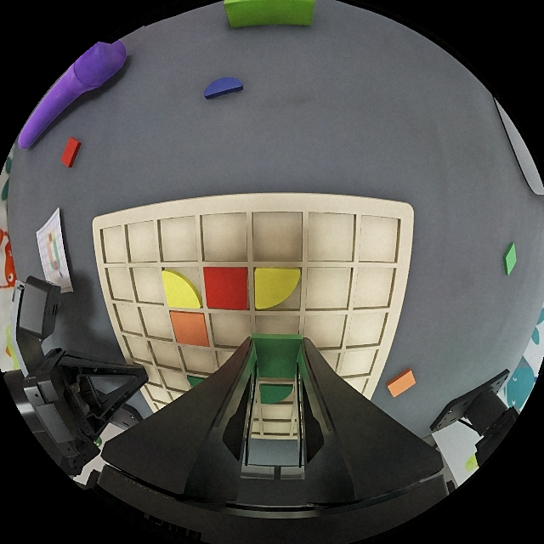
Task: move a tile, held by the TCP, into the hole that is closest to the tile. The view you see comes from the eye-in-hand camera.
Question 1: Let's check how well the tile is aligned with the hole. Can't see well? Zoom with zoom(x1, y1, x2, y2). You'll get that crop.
zoom(220, 290, 320, 390)
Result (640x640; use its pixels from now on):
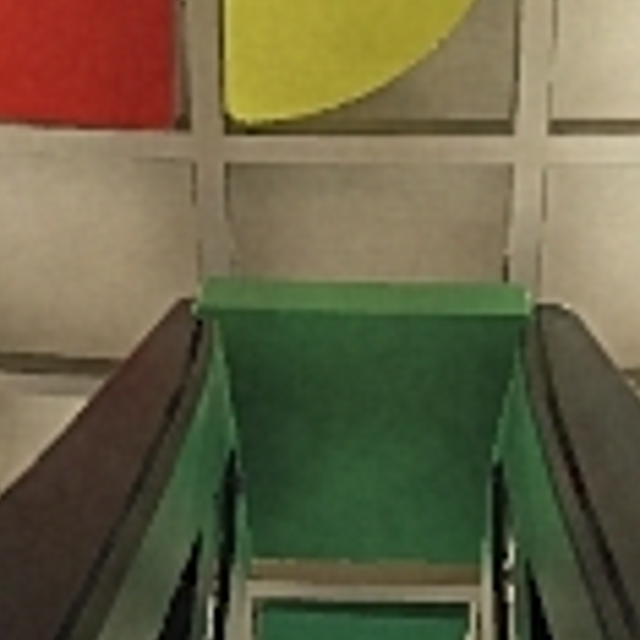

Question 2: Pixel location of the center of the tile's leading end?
(361, 411)

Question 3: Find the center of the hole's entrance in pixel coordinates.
(368, 283)

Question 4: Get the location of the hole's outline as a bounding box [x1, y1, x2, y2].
[226, 162, 512, 390]

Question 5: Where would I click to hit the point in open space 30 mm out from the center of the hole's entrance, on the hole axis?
(358, 489)

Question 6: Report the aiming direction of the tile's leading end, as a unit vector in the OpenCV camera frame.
[0.04, -0.20, 0.98]

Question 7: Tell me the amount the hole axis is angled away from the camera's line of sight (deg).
33

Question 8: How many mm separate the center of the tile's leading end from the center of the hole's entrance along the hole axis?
23.0 mm

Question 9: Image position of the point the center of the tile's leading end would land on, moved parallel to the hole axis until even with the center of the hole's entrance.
(368, 263)

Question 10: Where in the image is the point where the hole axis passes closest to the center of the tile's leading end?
(361, 433)

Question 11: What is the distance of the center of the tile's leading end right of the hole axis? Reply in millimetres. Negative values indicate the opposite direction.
-0.1

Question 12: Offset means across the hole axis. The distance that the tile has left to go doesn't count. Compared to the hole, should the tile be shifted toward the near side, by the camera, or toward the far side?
Toward the far side, 2.4 mm.

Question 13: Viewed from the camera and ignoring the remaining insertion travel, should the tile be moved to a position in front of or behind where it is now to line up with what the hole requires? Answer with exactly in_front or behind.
behind

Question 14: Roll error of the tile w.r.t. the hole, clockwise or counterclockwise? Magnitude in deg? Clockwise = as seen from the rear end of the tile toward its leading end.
1° clockwise
